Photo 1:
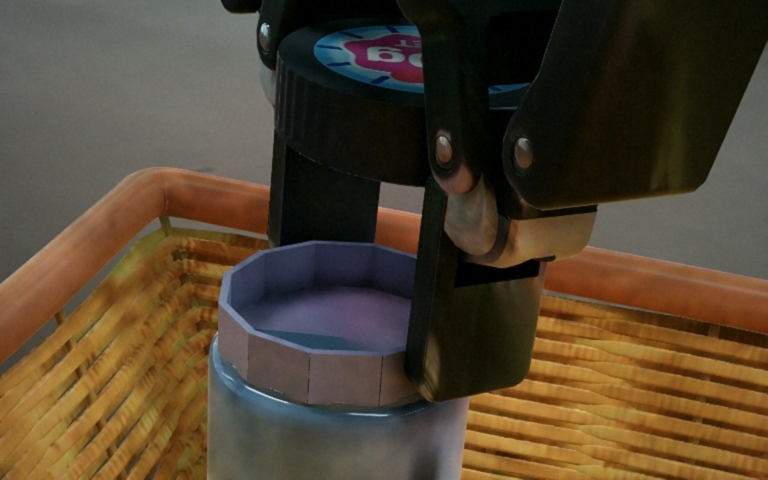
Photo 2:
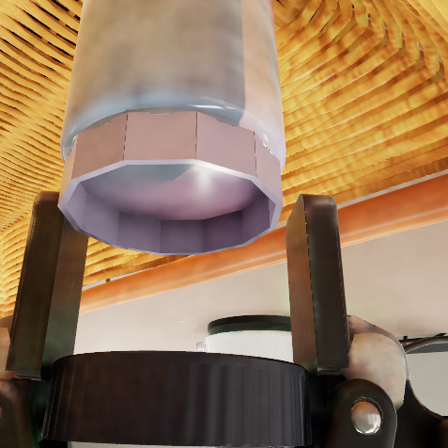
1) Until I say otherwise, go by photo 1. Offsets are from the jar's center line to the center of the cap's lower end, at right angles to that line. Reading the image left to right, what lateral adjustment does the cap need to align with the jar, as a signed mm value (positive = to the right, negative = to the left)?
-11.1 mm
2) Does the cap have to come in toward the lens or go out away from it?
in
